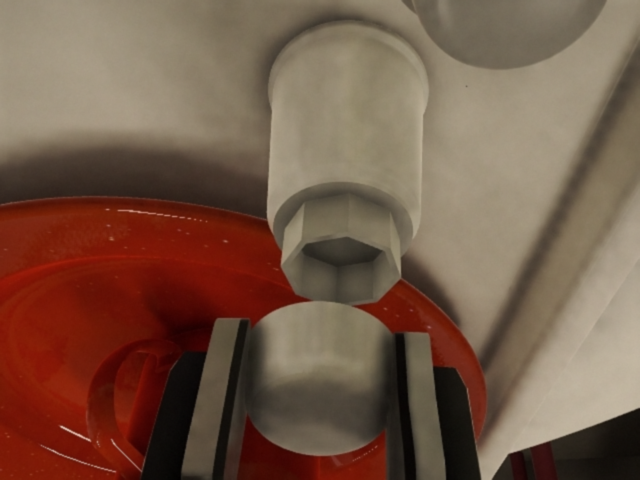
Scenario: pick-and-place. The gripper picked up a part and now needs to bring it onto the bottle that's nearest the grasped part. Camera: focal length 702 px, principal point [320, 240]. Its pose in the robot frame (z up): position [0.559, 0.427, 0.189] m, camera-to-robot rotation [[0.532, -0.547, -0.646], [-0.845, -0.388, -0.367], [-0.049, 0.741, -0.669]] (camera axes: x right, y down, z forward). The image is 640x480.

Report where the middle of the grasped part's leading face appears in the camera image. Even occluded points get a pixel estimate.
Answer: [321, 356]
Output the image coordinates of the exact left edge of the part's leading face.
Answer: [244, 352]
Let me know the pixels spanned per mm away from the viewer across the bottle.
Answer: 2.9
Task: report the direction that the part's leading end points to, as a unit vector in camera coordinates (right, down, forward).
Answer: [0.04, -0.63, 0.77]
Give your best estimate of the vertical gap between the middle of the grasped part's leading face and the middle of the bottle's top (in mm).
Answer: 17.8 mm
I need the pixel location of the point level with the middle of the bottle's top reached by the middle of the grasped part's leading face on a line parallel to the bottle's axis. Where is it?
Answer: [325, 289]
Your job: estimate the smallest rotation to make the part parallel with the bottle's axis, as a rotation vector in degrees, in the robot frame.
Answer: [4, -7, 0]
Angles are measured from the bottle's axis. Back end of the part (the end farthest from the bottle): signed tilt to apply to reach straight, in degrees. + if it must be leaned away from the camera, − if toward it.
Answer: 9°
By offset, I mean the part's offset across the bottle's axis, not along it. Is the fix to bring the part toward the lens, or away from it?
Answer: Toward the lens, 6.3 mm.
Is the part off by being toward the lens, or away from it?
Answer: Away from the lens, 6.3 mm.
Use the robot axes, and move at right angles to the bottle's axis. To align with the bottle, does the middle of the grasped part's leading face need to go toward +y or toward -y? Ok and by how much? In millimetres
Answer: +y, 0.4 mm
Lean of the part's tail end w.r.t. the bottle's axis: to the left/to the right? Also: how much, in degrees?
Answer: 0°
